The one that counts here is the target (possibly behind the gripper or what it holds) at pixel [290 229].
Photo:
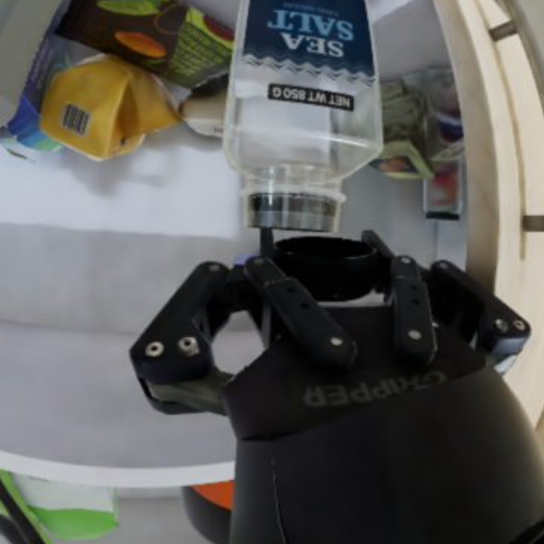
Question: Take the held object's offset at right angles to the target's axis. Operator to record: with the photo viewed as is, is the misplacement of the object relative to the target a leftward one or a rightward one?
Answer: Rightward
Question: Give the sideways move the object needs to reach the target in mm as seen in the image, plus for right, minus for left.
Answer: -18 mm
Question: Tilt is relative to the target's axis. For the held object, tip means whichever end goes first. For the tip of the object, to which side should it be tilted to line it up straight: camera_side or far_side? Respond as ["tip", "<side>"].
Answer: ["tip", "far_side"]
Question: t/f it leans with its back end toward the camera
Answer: false
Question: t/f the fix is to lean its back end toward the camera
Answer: true
